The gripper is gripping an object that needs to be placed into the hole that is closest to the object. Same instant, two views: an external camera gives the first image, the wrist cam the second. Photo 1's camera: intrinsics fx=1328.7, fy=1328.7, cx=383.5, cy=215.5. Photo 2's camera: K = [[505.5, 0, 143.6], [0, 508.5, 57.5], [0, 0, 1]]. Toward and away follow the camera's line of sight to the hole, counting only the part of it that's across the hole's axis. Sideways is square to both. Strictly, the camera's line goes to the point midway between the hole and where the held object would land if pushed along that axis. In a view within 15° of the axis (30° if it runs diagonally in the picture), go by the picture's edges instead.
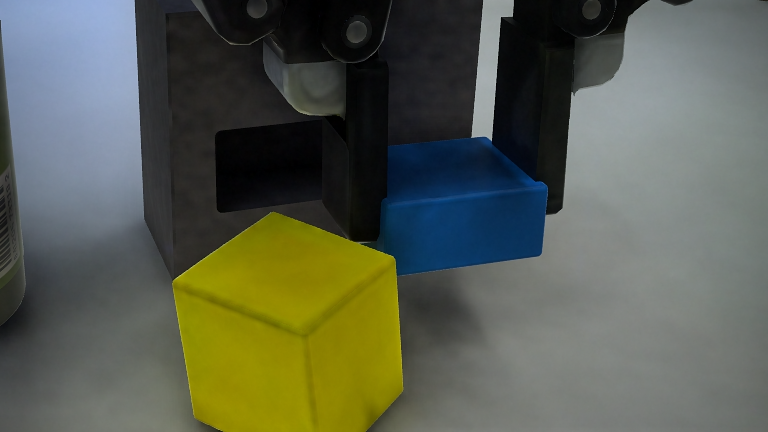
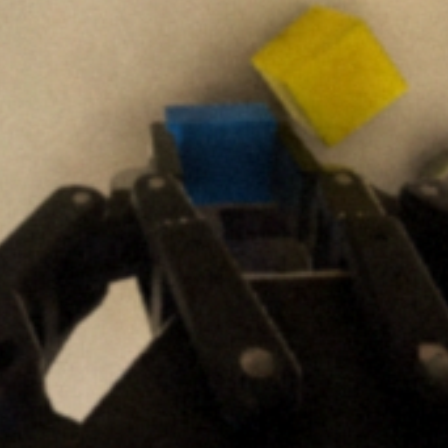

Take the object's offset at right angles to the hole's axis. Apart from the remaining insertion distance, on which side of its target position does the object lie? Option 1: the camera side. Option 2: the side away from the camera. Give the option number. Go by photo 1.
2
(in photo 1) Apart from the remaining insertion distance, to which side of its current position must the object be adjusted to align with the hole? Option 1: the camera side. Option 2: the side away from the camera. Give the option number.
1
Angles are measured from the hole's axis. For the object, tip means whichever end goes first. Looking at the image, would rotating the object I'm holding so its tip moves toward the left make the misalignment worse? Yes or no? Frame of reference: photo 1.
Yes
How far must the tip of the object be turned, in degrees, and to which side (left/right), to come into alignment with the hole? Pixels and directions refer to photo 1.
2 degrees, right
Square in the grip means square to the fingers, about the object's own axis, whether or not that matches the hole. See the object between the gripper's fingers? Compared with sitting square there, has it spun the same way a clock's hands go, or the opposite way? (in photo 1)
It has spun the same way as a clock's hands, by 2°.
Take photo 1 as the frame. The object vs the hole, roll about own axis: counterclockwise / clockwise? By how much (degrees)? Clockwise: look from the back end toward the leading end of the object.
Clockwise, 1°
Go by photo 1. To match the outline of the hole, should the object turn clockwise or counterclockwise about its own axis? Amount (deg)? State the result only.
Counterclockwise, 1°
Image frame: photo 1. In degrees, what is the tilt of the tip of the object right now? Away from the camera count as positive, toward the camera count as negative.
+3°
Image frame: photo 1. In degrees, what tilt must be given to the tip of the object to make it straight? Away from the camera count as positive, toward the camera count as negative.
-3°
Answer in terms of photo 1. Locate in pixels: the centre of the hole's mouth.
(302, 162)
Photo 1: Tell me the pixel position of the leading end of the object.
(411, 176)
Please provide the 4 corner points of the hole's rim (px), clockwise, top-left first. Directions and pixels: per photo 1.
(215, 131), (386, 111), (382, 191), (216, 213)
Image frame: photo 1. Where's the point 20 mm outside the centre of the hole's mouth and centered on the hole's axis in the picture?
(332, 204)
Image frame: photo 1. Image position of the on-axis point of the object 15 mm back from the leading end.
(439, 203)
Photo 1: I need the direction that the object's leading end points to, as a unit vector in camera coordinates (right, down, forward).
[-0.37, -0.40, 0.84]
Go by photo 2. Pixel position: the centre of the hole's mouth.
(277, 221)
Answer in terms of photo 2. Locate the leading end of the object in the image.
(216, 192)
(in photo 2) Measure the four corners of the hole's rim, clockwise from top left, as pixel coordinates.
(217, 209), (321, 205), (343, 234), (227, 239)
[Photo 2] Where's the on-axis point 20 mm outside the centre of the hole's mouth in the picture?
(278, 168)
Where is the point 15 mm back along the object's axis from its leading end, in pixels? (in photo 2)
(217, 152)
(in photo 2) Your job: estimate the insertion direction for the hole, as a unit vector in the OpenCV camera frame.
[0.03, 0.98, 0.22]
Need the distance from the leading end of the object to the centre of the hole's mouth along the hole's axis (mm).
12 mm
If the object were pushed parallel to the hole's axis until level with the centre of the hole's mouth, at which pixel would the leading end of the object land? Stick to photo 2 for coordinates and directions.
(216, 222)
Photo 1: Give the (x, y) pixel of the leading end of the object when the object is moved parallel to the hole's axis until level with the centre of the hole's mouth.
(392, 153)
